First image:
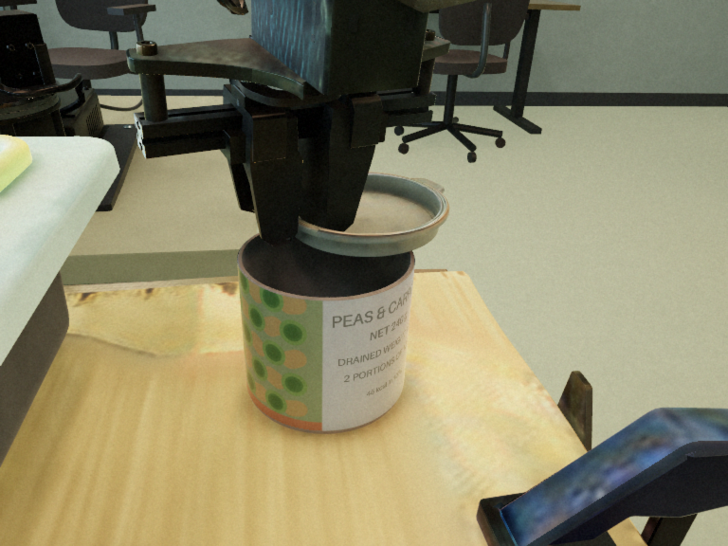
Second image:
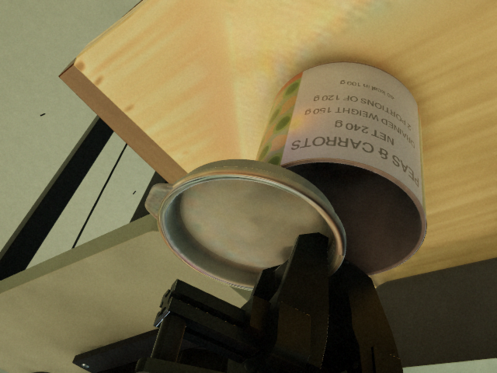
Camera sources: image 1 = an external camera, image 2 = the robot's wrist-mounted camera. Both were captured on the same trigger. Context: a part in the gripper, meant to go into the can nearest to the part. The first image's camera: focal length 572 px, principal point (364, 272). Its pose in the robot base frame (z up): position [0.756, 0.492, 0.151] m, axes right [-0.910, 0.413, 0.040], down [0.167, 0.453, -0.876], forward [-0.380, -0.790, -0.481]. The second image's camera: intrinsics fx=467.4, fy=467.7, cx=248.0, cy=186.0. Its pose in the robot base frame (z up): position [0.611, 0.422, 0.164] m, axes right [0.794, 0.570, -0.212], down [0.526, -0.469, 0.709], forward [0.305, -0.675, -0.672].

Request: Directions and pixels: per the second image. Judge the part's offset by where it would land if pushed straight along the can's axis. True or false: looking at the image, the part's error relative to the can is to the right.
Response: False
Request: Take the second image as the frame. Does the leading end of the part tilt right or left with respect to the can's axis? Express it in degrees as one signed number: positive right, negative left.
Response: -1.2
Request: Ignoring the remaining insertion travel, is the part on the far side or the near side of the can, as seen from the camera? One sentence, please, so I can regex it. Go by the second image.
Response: It is on the far side.
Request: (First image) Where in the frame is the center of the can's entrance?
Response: (326, 253)
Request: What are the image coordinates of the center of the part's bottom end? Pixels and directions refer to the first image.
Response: (363, 222)
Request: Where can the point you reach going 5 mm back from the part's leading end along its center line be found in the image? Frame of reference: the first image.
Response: (364, 210)
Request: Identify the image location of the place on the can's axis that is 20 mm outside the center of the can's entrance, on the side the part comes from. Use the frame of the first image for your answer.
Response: (327, 201)
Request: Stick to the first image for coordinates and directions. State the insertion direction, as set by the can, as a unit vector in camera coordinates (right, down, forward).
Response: [-0.04, 0.88, 0.48]
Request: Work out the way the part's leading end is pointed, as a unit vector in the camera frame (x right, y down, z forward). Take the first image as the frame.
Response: [-0.03, 0.87, 0.50]
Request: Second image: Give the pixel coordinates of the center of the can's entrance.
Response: (330, 226)
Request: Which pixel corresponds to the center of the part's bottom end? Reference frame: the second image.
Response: (253, 219)
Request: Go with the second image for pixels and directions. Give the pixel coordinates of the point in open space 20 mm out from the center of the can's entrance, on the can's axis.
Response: (324, 274)
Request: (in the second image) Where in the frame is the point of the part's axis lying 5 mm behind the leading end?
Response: (250, 230)
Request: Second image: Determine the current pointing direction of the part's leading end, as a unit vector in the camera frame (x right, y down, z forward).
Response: [0.19, -0.71, 0.67]
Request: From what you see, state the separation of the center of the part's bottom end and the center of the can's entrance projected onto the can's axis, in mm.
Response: 2.6
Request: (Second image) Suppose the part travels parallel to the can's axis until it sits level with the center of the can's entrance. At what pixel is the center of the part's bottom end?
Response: (255, 214)
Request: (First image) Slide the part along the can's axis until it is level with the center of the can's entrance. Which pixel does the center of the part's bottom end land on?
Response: (363, 228)
